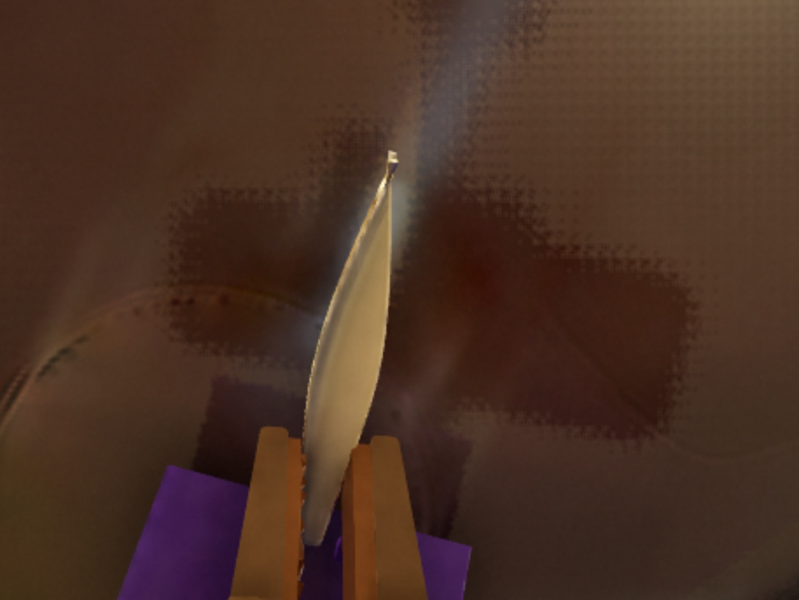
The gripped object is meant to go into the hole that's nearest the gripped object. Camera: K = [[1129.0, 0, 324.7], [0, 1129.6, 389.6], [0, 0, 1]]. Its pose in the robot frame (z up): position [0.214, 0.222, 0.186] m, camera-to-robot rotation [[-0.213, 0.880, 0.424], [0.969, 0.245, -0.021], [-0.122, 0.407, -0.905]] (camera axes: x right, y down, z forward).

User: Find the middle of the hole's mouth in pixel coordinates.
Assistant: (363, 554)
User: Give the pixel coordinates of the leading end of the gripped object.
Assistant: (307, 541)
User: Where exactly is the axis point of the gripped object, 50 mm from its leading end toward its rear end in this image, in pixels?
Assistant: (365, 281)
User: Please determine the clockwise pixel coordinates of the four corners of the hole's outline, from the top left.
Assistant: (338, 534), (394, 549), (388, 575), (332, 560)
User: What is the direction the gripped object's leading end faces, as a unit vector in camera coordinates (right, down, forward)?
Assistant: [-0.17, 0.80, 0.58]
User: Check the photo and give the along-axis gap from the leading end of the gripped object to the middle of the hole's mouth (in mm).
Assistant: 3.1 mm
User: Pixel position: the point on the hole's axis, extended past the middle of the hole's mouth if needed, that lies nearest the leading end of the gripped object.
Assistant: (366, 546)
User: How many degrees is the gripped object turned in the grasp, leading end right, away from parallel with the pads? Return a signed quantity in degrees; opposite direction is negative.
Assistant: -3
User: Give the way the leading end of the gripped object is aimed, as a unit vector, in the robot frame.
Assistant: [0.98, 0.02, -0.18]
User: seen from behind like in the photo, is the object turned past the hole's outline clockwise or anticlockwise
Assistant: anticlockwise
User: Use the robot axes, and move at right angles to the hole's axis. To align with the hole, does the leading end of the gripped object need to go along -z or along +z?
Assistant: -z
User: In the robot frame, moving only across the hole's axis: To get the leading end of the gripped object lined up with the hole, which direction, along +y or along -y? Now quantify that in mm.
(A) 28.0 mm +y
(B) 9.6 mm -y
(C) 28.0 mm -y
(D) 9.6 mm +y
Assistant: D
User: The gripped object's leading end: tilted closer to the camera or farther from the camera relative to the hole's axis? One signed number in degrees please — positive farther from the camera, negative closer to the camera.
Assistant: -18
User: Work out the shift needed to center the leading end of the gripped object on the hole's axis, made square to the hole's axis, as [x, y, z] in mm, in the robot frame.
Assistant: [-0.9, 9.6, -1.6]
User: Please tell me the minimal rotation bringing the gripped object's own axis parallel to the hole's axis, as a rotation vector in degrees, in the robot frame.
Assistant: [-1, 18, -1]
